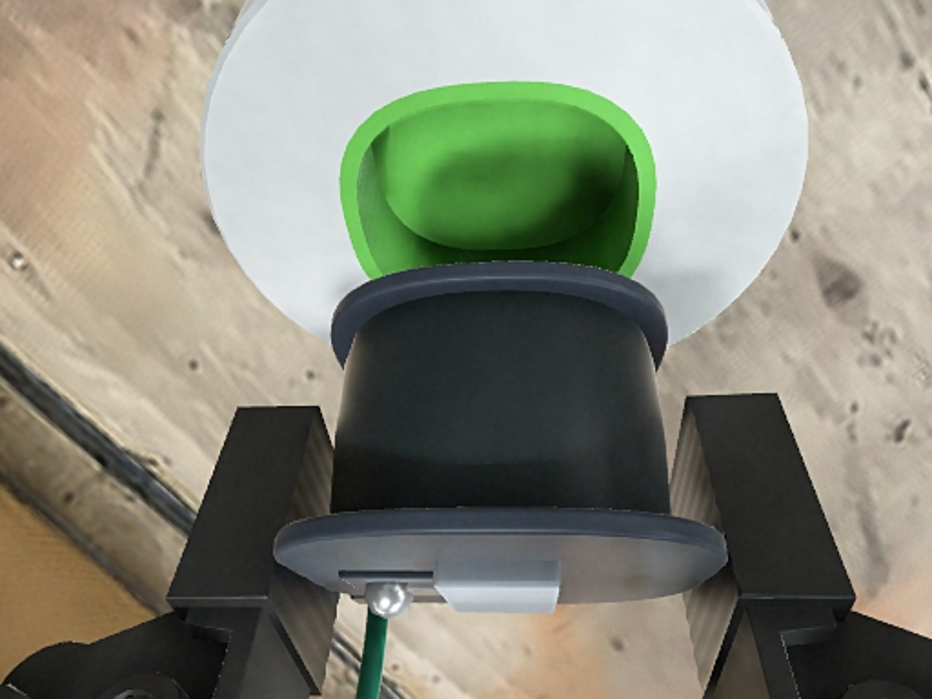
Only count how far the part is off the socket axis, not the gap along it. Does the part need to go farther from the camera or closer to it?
Farther from the camera, by 2.4 mm.

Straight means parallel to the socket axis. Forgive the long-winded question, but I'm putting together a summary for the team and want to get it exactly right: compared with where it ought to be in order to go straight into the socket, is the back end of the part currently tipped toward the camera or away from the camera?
Away
